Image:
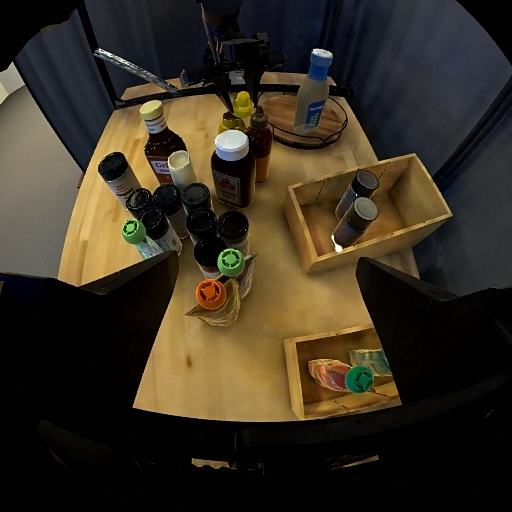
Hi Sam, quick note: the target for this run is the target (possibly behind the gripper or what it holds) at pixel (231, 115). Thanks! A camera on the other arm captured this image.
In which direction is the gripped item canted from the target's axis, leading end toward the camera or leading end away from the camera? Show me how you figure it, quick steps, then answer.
If it were straight, the gripped item would be seen about 56° from end-on
It's seen about 42° from end-on
Its rear end leans 56 - 42 = 14° toward the camera, so its leading end points away from the camera
So: away

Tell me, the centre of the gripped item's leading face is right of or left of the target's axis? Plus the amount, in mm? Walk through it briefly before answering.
Leading end at [241, 110], target at [231, 115]
Gap along the axis ≈ 6.7 mm
Pushed straight on, it lands at [241, 112]
Its miss has a component of 10.0 px right
Scale that way ≈ 0.54 px/mm
Offset = 10.0 / 0.54 = 18.5 mm
So: right, 18.5 mm
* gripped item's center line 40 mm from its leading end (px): [243, 95]
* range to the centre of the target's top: 47.6 cm
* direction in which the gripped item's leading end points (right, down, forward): [-0.12, 0.13, 0.98]
